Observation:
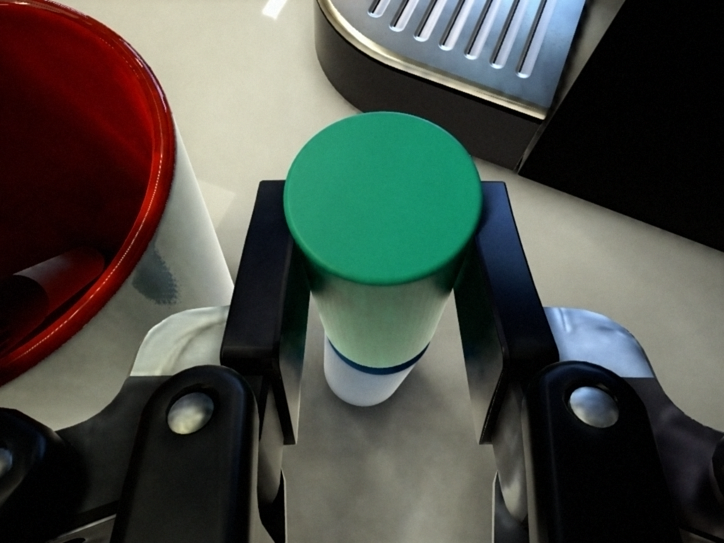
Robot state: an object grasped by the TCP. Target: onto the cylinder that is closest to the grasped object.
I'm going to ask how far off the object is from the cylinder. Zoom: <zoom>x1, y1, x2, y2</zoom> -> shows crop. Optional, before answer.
<zoom>240, 100, 520, 380</zoom>
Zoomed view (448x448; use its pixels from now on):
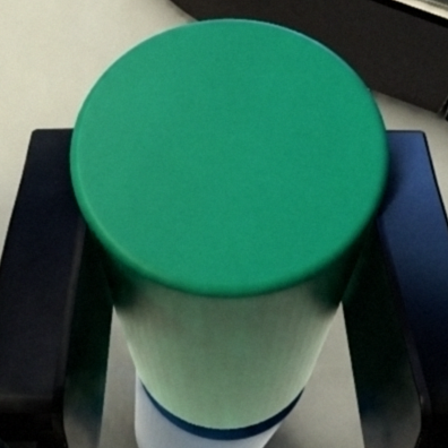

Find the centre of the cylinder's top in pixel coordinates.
(223, 351)

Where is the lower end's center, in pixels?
(224, 337)

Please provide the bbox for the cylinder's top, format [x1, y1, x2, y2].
[136, 270, 310, 440]

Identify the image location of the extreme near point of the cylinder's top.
(196, 435)

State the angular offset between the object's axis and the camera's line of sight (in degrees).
17 degrees

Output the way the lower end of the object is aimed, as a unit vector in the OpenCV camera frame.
[0.03, 0.37, 0.93]

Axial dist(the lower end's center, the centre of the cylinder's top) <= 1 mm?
no

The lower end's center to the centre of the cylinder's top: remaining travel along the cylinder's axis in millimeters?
8.3 mm

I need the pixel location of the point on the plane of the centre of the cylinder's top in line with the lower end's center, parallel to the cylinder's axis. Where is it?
(219, 353)

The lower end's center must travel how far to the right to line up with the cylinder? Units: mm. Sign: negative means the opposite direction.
+0.7

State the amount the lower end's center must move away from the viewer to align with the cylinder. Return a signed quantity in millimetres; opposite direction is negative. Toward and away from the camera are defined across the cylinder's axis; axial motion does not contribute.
+0.5

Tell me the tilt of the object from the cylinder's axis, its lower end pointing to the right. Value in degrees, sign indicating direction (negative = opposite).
+5
